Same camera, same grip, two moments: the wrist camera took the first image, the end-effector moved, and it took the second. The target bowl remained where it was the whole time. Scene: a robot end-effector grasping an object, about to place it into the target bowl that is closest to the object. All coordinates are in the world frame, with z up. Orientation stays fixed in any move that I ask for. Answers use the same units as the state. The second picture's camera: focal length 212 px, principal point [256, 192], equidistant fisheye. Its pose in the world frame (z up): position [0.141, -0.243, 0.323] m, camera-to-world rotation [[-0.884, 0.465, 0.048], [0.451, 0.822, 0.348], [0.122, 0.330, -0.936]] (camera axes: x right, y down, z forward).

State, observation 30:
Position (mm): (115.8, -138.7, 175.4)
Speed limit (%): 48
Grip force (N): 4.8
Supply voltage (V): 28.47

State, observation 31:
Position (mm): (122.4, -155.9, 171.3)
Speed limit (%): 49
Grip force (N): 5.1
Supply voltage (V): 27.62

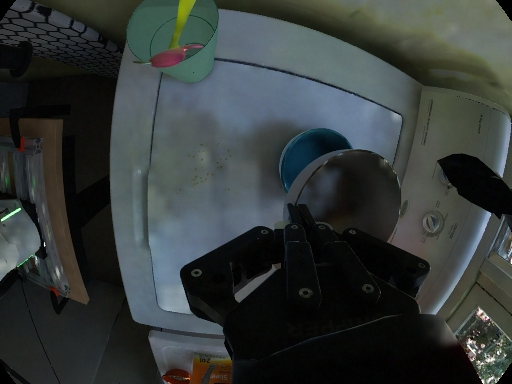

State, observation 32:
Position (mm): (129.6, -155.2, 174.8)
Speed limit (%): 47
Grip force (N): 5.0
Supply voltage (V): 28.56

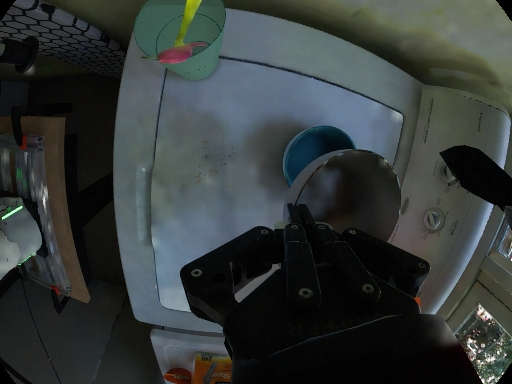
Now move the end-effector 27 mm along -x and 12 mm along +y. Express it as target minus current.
(-27.0, 12.0, 0.0)

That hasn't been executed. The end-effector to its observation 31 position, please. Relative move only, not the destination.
(-7.2, -0.7, -3.5)

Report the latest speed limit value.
47%
